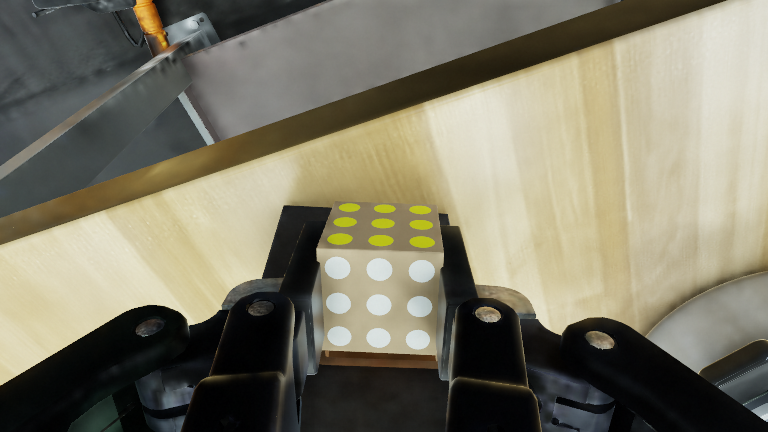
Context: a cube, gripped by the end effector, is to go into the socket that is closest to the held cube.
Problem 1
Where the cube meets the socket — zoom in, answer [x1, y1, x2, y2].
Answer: [240, 112, 560, 432]
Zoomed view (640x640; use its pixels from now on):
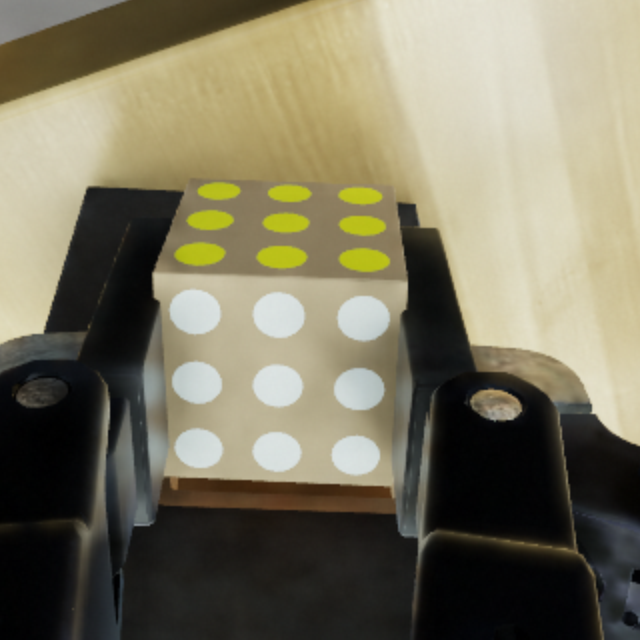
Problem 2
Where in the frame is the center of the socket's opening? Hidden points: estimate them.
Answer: (293, 402)
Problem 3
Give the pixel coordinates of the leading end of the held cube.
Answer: (282, 414)
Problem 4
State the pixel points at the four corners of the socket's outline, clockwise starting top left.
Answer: (187, 322), (393, 331), (420, 499), (169, 490)
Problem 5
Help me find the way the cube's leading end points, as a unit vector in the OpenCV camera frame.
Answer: [-0.02, 0.92, 0.40]
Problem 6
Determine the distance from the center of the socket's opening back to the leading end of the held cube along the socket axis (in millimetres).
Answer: 6.2
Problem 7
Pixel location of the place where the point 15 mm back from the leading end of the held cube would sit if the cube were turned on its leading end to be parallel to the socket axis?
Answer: (290, 333)
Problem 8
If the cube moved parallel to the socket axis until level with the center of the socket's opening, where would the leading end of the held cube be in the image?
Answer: (279, 444)
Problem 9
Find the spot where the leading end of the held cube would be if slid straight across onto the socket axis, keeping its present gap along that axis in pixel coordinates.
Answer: (296, 372)
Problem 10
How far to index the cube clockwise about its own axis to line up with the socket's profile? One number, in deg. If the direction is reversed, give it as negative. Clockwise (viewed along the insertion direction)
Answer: -4
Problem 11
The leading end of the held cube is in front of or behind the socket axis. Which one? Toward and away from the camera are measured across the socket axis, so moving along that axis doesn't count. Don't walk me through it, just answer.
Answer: In front
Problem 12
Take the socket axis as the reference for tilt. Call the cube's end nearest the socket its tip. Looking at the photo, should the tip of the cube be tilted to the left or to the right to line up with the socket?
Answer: To the left.
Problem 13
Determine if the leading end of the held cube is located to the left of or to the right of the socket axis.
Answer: Left
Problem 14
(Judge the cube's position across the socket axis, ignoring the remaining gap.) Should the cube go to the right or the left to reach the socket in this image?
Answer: The right
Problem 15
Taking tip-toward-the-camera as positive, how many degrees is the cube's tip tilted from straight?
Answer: 10 degrees
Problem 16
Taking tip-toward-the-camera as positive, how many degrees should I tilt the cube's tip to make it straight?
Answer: -10 degrees
